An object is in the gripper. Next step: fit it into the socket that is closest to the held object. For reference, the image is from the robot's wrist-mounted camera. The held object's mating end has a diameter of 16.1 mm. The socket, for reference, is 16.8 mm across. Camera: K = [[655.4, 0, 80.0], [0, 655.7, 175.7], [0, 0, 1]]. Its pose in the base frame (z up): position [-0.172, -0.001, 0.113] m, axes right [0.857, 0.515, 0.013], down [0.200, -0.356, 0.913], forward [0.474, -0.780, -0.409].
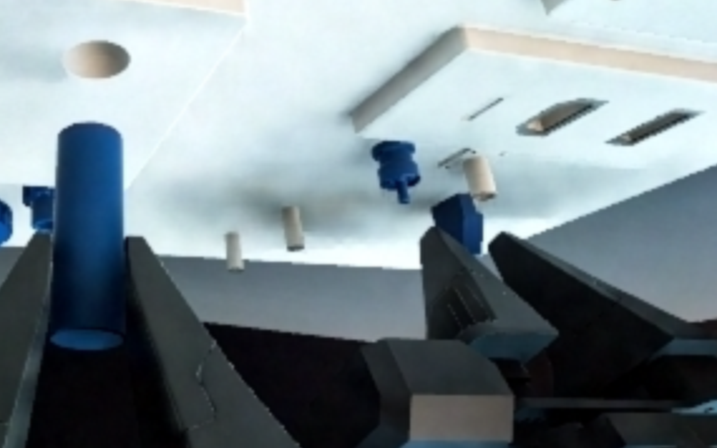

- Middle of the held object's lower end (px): (89, 138)
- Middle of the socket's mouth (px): (96, 61)
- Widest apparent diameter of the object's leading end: 66 px
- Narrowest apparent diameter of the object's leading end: 35 px
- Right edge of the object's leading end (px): (122, 138)
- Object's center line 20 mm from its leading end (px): (88, 212)
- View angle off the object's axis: 58 deg
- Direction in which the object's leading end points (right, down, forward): [0.02, -0.87, 0.49]
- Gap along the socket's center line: 19.5 mm
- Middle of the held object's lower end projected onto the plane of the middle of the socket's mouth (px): (88, 71)
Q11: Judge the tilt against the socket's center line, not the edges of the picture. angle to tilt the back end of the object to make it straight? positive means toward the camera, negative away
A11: -5°
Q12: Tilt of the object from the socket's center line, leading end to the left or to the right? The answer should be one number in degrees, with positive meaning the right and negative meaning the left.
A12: 2
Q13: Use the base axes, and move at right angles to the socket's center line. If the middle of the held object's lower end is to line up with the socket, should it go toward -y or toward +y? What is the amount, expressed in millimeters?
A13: 4.7 mm +y
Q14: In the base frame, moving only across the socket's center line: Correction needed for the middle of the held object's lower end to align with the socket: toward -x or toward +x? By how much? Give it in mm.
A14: 0.5 mm -x
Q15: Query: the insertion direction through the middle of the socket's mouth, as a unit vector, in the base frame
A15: [0.00, 0.00, -1.00]
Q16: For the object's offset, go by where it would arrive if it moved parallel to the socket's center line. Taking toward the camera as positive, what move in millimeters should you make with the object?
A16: 4.2 mm
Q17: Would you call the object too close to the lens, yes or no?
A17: No
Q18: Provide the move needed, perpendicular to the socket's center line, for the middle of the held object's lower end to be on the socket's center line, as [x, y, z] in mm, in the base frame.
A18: [-0.5, 4.7, 0.0]
